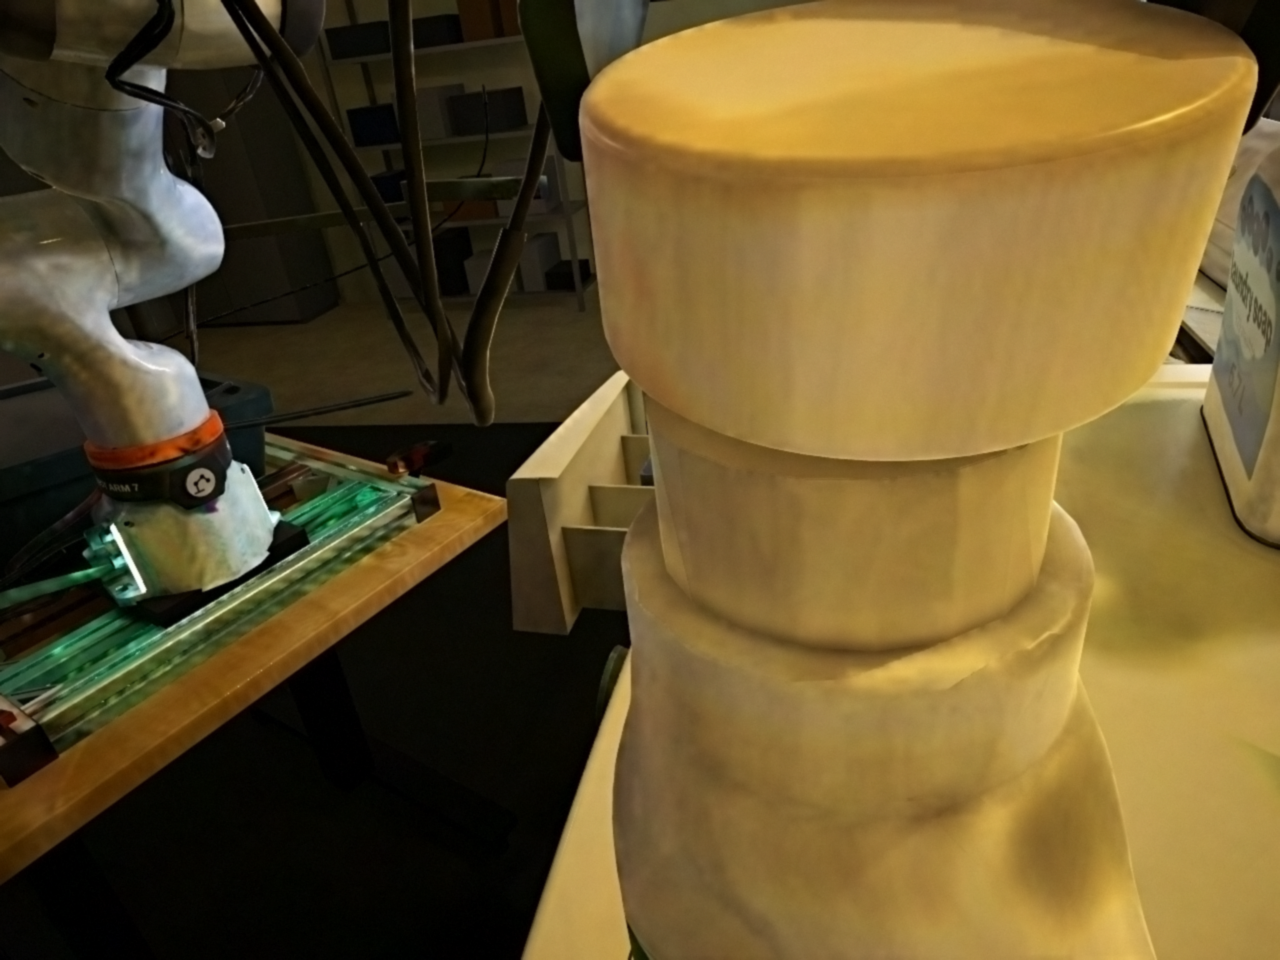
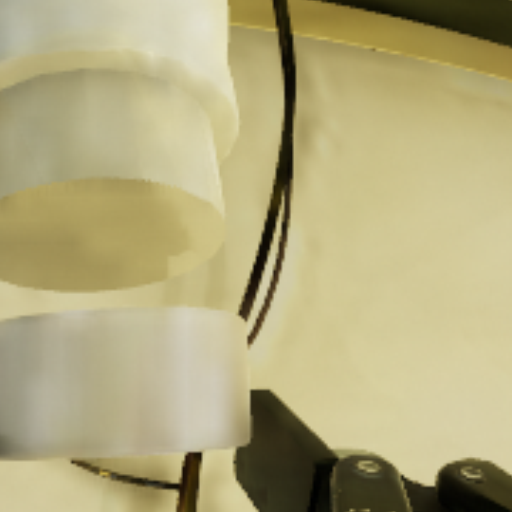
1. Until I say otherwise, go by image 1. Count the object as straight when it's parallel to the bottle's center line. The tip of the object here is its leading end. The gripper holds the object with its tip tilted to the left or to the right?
The tip is tilted to the left.
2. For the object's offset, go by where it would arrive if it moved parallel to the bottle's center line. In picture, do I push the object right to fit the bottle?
No
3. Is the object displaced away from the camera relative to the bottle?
No
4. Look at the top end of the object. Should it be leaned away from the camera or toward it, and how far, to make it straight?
Away from the camera, 11 degrees
